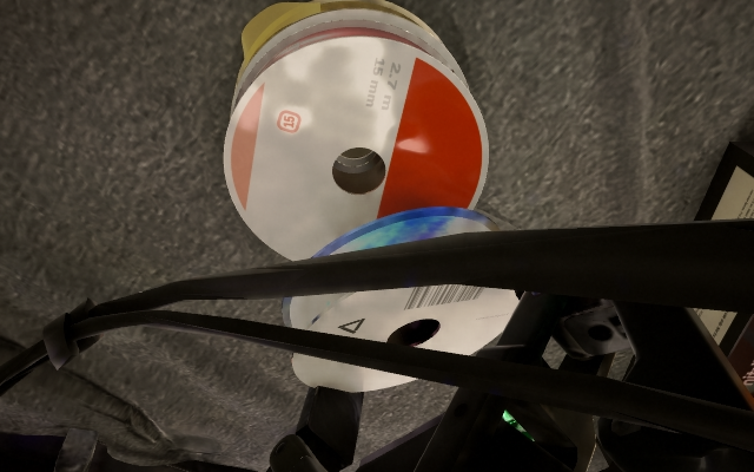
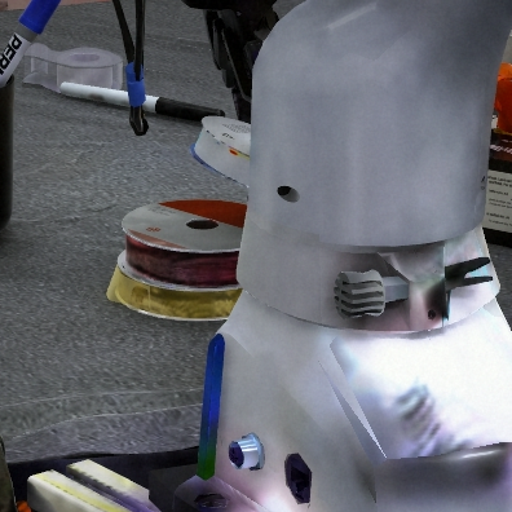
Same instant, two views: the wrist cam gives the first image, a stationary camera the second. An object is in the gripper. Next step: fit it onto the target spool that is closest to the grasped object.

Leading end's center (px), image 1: (396, 286)
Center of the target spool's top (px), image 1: (358, 172)
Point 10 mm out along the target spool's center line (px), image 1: (360, 186)
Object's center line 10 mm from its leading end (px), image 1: (405, 309)
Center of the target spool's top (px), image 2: (202, 223)
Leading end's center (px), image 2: (252, 173)
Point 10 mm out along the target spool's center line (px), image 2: (202, 208)
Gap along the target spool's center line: 34 mm
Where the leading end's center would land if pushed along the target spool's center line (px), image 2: (250, 226)
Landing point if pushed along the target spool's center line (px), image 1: (386, 232)

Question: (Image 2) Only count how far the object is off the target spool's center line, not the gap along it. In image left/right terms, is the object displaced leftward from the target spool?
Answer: No

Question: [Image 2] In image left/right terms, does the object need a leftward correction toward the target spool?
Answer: Yes

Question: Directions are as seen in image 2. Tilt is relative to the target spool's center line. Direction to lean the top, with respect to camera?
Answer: Toward the camera.

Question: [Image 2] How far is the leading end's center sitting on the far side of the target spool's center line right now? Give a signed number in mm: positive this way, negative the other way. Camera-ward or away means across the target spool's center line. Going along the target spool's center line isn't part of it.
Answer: -3

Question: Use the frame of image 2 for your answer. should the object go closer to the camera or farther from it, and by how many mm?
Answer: farther from the camera, 3 mm

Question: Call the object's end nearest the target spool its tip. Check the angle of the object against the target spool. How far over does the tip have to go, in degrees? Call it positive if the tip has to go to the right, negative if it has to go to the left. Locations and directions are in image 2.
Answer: +21°

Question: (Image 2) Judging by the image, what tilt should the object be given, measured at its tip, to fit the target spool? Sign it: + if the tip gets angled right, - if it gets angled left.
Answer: 21°

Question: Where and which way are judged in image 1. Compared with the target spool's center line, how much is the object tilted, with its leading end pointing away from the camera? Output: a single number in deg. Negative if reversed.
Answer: -19

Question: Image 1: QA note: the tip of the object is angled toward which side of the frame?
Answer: Left

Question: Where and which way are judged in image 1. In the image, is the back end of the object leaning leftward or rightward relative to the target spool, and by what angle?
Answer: Rightward, 10°
